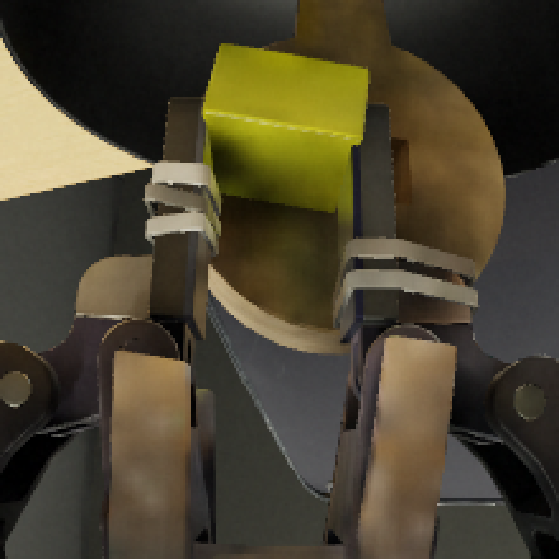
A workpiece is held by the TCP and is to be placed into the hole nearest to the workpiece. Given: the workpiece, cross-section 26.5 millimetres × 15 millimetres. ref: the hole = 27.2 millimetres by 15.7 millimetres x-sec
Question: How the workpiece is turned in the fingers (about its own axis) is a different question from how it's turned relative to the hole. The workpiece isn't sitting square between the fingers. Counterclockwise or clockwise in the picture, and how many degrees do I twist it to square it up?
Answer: Counterclockwise, 8°
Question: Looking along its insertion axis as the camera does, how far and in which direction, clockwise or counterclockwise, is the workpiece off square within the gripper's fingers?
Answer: It's 8° clockwise off square in the fingers.
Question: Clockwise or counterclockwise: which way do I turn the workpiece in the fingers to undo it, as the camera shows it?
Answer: counterclockwise
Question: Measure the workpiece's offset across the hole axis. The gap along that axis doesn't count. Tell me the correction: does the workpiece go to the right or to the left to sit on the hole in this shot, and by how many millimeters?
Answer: To the right, 14 millimeters
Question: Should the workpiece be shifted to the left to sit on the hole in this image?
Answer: No
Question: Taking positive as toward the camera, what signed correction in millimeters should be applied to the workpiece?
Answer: -7 mm
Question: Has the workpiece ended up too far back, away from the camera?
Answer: No
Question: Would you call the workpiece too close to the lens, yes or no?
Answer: Yes
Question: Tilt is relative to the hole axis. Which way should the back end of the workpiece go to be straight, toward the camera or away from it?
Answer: Toward the camera, by 2°.
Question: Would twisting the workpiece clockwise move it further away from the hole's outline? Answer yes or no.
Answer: Yes
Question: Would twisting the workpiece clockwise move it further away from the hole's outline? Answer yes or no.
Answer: Yes
